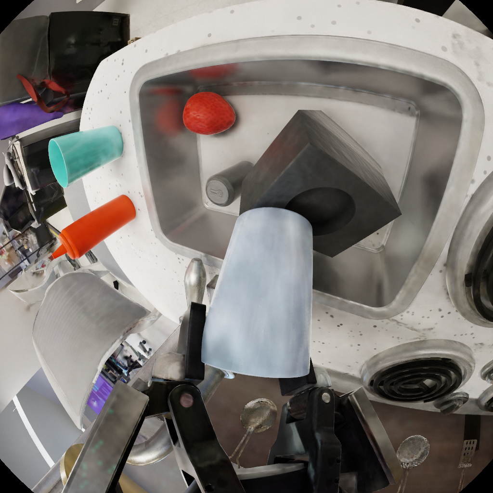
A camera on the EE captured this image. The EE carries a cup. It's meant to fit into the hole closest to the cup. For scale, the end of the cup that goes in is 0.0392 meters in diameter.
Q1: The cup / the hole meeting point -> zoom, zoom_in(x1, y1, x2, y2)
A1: zoom_in(120, 100, 400, 380)
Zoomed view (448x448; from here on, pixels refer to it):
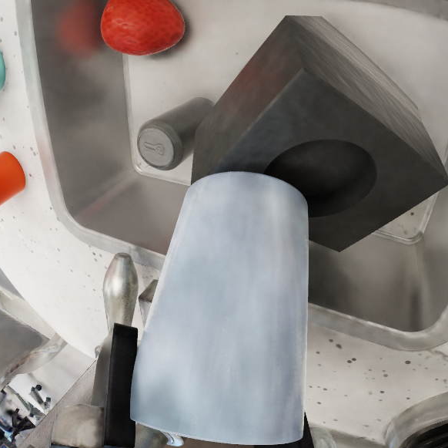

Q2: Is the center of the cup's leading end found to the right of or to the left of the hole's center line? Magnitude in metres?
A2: 0.0246 m left

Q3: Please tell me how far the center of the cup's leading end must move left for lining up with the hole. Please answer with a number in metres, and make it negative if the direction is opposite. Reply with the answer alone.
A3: -0.0246

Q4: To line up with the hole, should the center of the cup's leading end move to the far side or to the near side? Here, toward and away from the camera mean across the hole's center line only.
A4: far side

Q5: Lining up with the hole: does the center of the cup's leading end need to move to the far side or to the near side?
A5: far side

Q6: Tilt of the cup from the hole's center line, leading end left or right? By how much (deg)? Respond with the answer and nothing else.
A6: 8° right

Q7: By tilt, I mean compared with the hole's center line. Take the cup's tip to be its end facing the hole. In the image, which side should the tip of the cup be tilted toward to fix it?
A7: Left

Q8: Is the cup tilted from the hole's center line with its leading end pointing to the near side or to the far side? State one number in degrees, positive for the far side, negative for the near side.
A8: -8

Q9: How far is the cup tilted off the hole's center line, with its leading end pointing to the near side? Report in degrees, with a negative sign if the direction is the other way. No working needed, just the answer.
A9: 8

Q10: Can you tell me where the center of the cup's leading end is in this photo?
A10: [246, 203]

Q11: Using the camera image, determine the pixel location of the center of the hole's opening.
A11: [320, 183]

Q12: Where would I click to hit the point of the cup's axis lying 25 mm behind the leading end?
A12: [237, 282]

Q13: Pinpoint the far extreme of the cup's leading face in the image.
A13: [255, 228]

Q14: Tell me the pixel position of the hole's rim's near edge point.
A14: [319, 139]

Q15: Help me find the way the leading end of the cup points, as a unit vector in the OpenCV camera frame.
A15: [0.15, -0.92, 0.37]

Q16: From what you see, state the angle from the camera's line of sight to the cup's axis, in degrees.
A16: 62

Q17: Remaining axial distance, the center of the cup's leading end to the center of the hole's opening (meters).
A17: 0.0131 m

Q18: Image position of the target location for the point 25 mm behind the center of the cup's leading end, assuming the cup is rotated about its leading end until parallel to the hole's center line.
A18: [248, 277]

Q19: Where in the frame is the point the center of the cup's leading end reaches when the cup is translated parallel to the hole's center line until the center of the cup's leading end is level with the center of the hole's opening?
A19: [245, 171]
